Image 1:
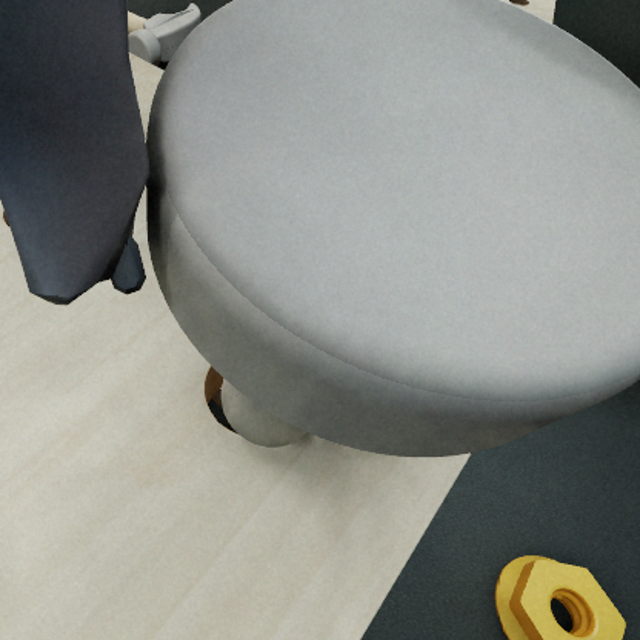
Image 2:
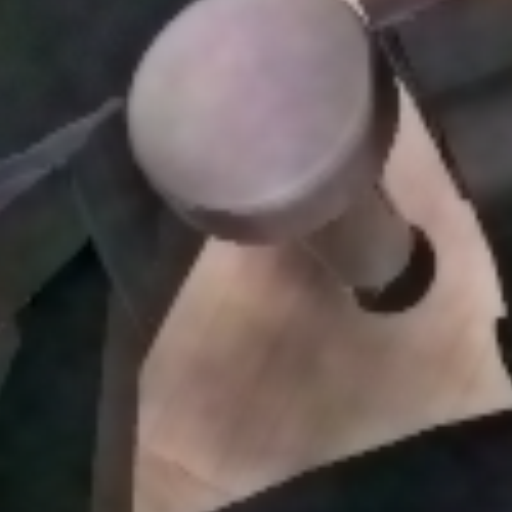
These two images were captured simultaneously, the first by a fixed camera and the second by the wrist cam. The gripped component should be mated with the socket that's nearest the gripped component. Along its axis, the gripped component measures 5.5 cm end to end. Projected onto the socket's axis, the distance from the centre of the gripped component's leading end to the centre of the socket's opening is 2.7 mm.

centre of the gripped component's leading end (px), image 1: (268, 398)
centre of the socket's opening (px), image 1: (255, 388)
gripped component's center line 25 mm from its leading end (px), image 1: (308, 331)
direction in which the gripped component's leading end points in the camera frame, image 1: [-0.08, 0.50, 0.86]
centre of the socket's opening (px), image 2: (387, 265)
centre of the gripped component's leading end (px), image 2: (369, 247)
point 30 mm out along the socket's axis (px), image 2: (352, 219)
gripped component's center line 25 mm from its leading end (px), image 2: (321, 184)
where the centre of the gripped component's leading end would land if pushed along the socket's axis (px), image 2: (372, 251)
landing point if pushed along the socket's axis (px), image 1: (266, 406)
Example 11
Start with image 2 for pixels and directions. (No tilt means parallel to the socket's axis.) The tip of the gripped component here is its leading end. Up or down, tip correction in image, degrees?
Up 8°
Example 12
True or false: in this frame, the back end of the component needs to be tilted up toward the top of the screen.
False
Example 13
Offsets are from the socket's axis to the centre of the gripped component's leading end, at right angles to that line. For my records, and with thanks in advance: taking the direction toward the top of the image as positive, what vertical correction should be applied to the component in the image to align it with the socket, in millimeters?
-2.5 mm
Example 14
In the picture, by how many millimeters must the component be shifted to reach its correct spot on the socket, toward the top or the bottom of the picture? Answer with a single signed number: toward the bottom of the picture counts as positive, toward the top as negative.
+2.5 mm
